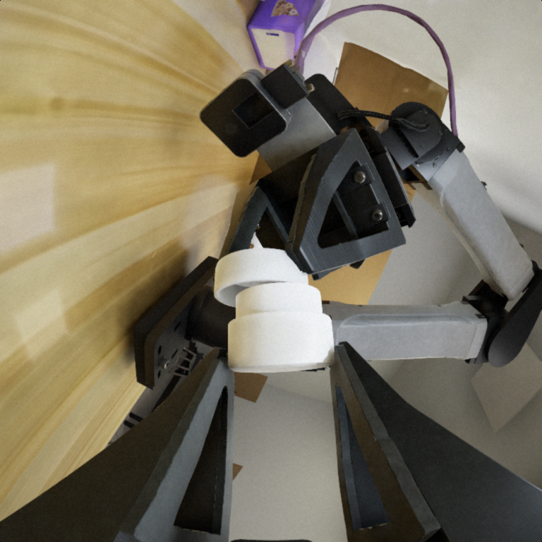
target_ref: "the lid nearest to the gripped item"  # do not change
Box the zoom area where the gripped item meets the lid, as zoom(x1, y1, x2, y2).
zoom(150, 200, 360, 410)
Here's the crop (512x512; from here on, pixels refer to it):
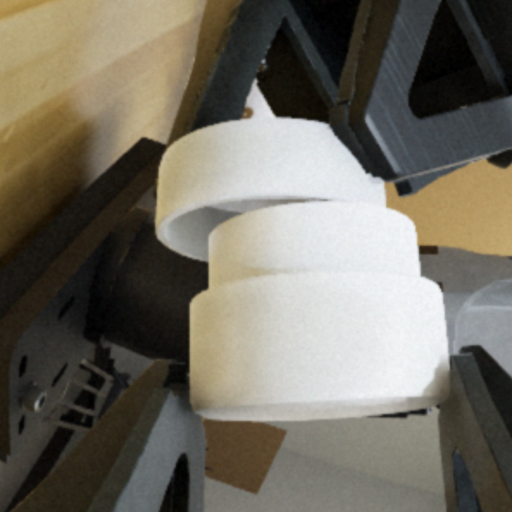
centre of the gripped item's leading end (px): (312, 240)
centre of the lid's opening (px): (271, 237)
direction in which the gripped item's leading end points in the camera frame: [-0.05, -0.91, 0.41]
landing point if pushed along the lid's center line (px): (311, 230)
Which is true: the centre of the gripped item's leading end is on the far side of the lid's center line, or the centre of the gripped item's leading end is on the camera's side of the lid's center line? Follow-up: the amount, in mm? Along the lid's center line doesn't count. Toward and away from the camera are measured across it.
camera's side, 3.0 mm
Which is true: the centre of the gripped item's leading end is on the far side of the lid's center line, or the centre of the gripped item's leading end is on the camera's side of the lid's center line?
camera's side
